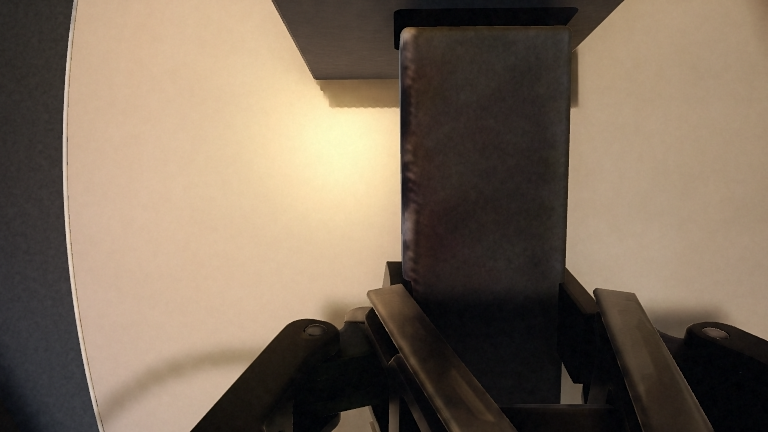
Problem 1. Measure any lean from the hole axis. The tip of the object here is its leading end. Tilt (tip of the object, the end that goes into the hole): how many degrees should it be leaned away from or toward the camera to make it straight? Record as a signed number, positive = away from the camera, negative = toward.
8.4°
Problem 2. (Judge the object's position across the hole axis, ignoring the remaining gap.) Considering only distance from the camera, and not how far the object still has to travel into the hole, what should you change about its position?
Move it farther from the camera
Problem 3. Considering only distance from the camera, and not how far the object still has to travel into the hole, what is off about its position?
It is too close to the camera
